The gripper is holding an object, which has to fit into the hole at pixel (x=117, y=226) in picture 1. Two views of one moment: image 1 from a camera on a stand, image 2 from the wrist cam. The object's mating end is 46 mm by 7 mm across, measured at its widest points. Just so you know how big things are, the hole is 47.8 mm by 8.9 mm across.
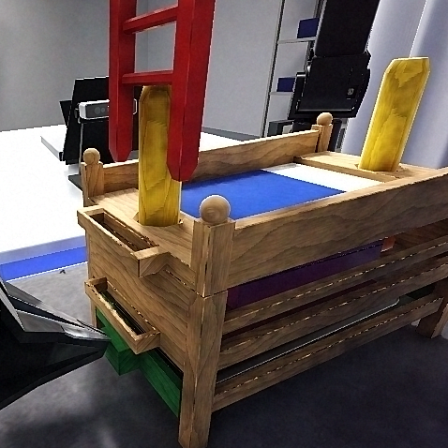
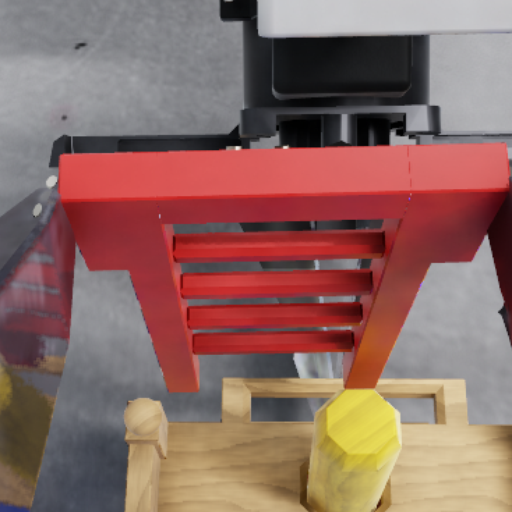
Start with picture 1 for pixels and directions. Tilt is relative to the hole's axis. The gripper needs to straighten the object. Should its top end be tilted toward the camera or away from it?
toward
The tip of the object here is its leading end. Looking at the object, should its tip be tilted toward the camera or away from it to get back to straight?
away
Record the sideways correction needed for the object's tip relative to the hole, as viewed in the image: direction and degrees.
Right, 3°
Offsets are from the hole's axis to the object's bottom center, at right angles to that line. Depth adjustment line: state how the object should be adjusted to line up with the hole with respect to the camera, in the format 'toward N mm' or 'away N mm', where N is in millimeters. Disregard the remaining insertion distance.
away 14.3 mm
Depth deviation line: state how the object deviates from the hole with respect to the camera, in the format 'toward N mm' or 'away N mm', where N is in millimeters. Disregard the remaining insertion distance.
toward 14.3 mm
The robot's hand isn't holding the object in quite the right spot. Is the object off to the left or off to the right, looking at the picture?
It's off to the right.
